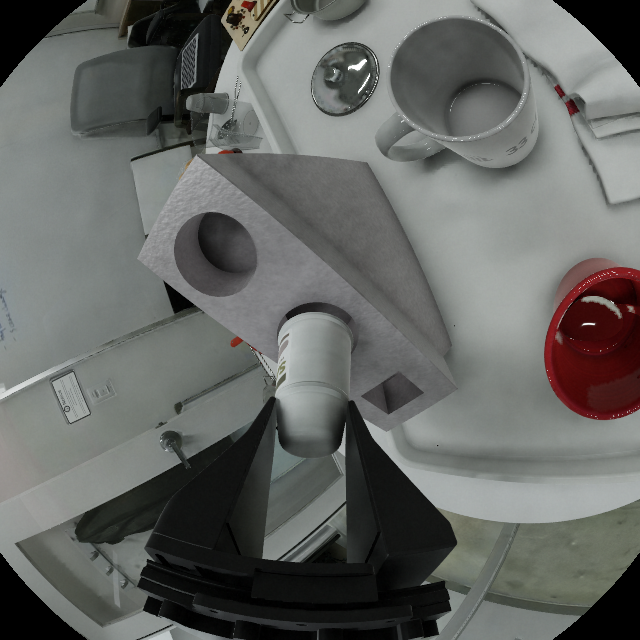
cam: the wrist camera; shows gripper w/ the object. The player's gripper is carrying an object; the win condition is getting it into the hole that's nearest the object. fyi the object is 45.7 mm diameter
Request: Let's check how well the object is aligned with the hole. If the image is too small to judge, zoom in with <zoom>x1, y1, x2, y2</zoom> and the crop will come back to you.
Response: <zoom>160, 250, 430, 520</zoom>
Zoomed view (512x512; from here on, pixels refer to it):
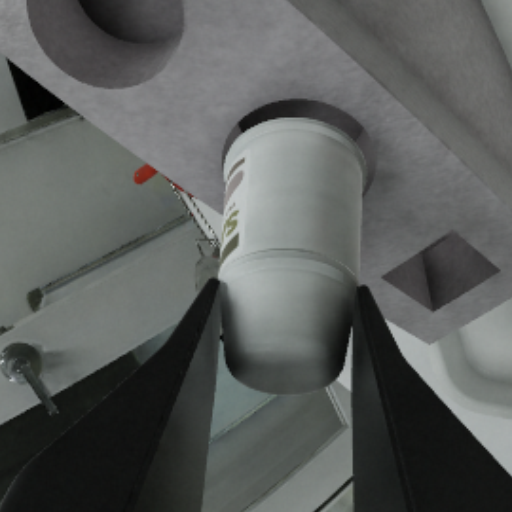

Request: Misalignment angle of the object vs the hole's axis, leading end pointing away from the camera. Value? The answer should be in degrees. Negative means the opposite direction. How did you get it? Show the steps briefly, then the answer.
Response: Leading end at x=295, y=173
50 mm back along its center line: x=289, y=306
If it were straight, that would be at x=289, y=295
The difference has a component of 11.9 px away from the camera
At about 2.4 px/mm, that's 11.9 / 2.4 = 5.0 mm
Its rear end leans asin(5.0 / 50) = 6° that way, so its leading end points toward the camera
=> -6

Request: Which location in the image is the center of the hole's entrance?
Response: x=299, y=166

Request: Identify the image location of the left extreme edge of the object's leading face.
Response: x=224, y=169

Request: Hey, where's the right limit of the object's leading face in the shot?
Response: x=365, y=175

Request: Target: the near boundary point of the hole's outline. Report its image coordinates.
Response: x=302, y=99

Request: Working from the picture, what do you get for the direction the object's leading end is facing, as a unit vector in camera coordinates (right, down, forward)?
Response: [0.02, -0.63, 0.78]

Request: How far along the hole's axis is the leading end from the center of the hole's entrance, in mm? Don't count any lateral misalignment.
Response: 3.3 mm
